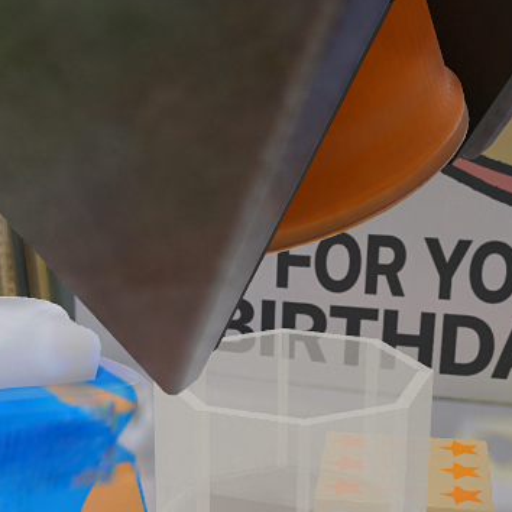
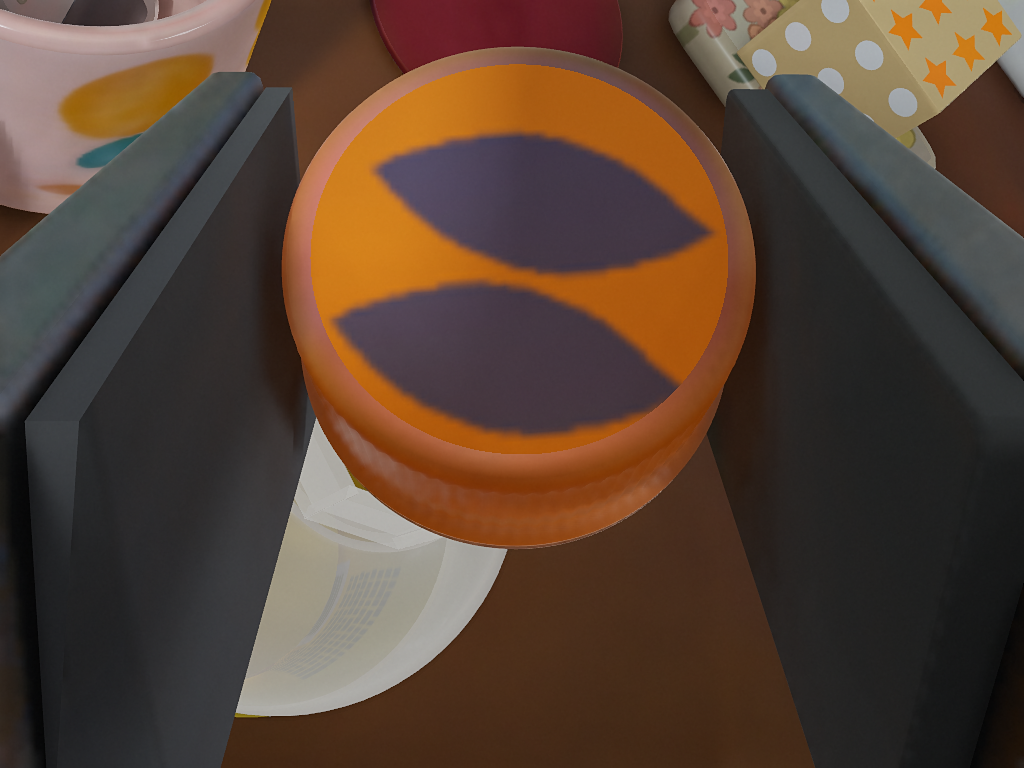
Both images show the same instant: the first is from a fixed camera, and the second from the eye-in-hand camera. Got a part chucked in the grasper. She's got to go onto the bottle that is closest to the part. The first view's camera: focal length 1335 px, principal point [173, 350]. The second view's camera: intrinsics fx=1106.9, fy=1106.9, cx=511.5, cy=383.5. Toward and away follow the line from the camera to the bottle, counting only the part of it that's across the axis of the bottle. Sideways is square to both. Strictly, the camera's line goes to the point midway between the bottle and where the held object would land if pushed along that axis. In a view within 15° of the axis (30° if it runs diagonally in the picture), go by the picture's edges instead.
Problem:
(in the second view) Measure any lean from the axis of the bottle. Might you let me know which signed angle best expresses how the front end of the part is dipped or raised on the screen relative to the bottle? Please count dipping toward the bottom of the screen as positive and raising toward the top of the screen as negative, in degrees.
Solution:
+14°
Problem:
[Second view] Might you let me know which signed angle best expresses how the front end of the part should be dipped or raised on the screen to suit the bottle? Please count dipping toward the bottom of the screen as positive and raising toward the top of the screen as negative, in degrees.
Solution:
-14°
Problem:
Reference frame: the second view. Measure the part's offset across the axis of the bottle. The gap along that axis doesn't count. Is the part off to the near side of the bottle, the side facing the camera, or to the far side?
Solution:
near
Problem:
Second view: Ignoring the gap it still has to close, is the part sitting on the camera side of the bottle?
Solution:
Yes
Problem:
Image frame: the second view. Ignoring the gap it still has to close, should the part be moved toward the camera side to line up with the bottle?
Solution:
No
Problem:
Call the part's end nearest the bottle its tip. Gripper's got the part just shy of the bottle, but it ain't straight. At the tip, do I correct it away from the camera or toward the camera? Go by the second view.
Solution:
Toward
